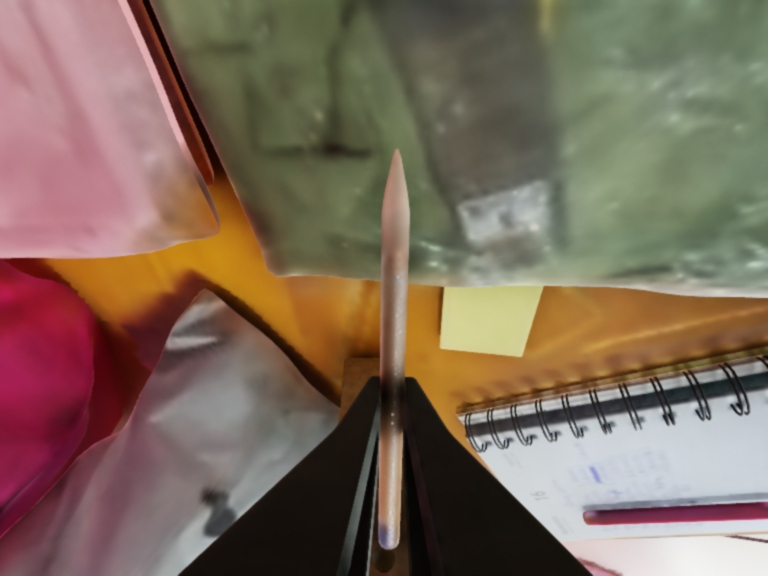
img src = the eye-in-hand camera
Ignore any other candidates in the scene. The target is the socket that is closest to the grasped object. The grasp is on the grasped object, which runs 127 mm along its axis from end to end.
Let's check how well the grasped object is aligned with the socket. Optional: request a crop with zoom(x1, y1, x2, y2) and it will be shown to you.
zoom(320, 466, 430, 576)
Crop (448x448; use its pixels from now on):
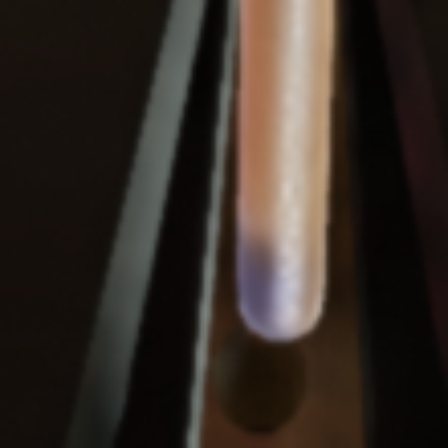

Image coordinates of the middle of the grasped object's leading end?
[280, 312]

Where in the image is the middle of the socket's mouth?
[259, 375]

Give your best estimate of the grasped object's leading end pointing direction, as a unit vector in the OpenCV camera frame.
[-0.01, 0.96, 0.29]

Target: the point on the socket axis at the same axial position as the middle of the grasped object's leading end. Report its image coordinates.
[259, 361]

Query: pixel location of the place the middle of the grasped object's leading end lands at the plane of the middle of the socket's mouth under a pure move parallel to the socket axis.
[280, 326]

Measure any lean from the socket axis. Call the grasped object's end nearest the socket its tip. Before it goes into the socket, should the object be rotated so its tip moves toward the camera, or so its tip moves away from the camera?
It should be rotated so its tip moves away from the camera.

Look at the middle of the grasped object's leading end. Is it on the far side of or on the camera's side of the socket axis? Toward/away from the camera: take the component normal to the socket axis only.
far side

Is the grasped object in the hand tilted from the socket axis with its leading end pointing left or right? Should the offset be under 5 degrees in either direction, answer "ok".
ok

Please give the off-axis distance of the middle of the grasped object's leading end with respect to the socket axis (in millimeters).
4 mm
